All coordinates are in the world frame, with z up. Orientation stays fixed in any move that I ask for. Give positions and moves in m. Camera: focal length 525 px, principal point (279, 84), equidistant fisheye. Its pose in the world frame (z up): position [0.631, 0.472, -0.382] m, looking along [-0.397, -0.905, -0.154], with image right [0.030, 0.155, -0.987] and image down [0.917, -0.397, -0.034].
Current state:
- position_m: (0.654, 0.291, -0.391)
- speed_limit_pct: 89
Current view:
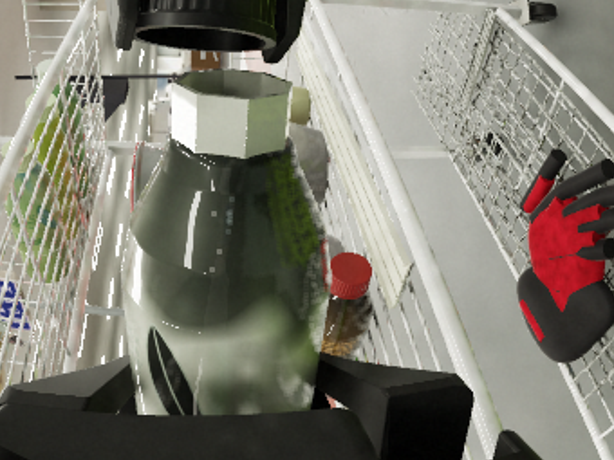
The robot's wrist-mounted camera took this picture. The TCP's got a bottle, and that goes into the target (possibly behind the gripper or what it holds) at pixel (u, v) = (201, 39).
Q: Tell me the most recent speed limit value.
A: 89%
